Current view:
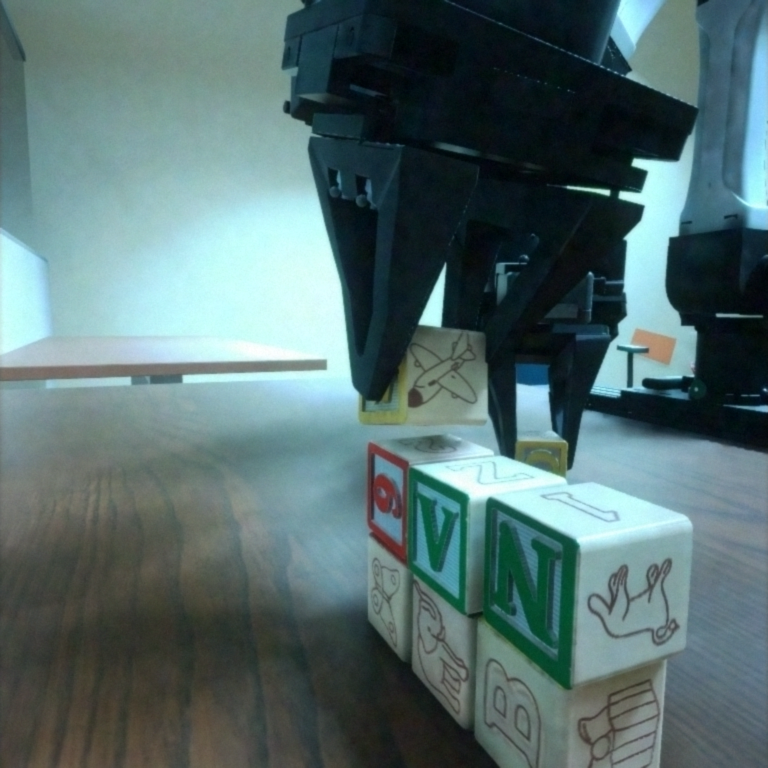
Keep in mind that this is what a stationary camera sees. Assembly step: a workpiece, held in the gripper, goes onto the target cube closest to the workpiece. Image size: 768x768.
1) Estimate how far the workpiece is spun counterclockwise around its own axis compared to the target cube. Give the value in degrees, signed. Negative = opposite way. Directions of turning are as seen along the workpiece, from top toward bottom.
5.2
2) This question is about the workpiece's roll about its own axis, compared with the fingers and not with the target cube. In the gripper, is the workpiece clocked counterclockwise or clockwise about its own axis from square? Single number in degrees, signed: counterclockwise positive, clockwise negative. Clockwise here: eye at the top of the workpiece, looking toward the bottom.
0.8
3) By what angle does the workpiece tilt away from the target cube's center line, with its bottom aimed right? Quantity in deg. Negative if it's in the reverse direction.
0.4
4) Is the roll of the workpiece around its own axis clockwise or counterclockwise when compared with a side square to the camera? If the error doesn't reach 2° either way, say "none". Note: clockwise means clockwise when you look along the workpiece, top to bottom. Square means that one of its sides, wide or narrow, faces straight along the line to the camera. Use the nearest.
Counterclockwise
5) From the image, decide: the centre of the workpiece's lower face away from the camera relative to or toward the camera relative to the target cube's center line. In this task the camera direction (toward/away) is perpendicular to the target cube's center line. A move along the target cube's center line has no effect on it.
Away
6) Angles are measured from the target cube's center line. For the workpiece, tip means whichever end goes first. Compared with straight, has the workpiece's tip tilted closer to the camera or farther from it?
Closer to the camera.
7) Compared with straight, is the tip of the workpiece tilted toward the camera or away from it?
The tip is tilted 11.5° toward the camera.
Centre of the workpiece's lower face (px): [420, 425]
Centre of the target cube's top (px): [429, 444]
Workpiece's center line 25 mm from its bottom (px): [421, 348]
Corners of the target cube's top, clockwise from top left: [367, 439], [447, 432], [496, 450], [406, 460]
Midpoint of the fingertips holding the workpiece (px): [411, 397]
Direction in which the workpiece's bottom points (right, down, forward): [-0.02, 1.00, -0.08]
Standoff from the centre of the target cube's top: 5 mm
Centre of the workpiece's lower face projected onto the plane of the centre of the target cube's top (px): [420, 440]
